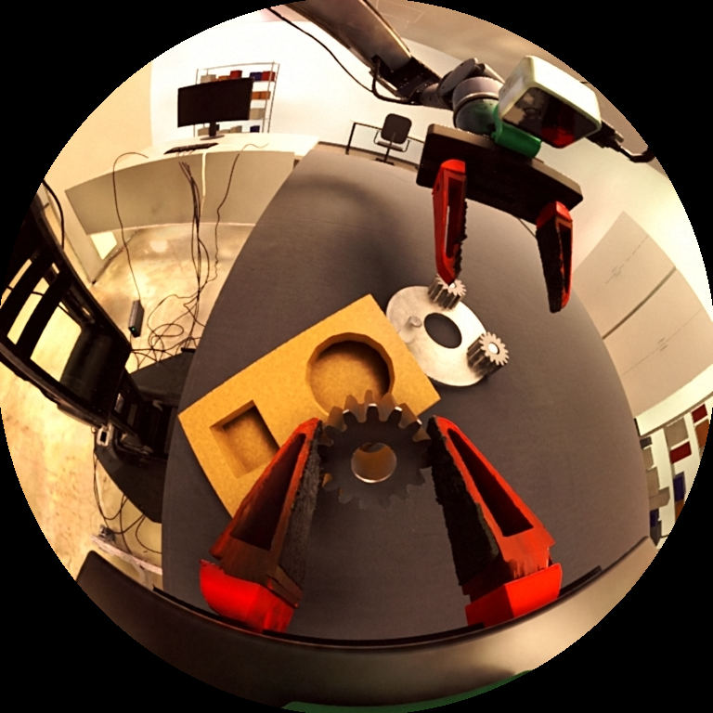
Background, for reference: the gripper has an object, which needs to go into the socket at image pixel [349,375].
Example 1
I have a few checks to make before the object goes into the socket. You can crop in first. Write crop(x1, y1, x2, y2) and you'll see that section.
crop(210, 260, 530, 580)
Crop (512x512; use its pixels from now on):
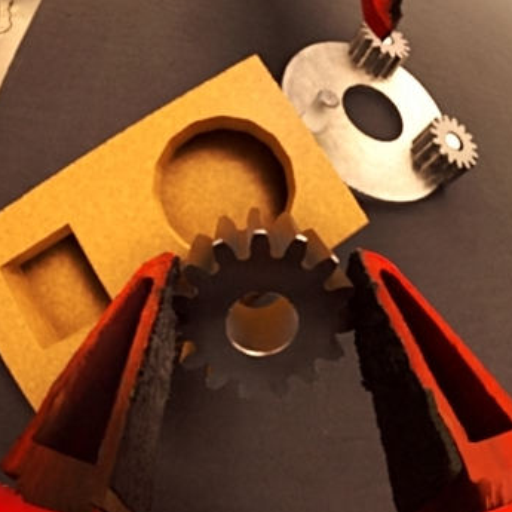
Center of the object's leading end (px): (256, 282)
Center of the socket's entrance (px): (224, 185)
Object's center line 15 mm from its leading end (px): (259, 305)
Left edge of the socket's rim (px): (151, 184)
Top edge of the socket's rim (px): (224, 115)
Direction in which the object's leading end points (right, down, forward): [0.01, -0.06, 1.00]
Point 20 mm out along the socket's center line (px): (223, 174)
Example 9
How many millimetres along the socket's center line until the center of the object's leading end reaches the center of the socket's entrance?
Can't tell exactly from nearly end-on: roughly 6 to 19 mm. A look from the side would help.
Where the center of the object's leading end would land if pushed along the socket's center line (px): (254, 279)
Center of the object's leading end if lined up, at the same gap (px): (223, 181)
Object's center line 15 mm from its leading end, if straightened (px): (262, 290)
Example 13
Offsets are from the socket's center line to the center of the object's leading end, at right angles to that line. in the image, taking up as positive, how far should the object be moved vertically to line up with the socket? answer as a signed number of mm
+28 mm
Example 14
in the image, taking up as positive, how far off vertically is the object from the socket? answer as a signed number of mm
-28 mm
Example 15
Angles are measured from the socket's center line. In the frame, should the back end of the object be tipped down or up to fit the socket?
up
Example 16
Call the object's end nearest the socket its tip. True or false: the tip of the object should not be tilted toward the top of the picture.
True
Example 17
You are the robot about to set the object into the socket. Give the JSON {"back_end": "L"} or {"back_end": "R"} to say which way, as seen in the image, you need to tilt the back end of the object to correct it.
{"back_end": "R"}
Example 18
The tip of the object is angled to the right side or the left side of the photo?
It is angled to the right side.
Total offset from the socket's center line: 30 mm
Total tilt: 15.2°
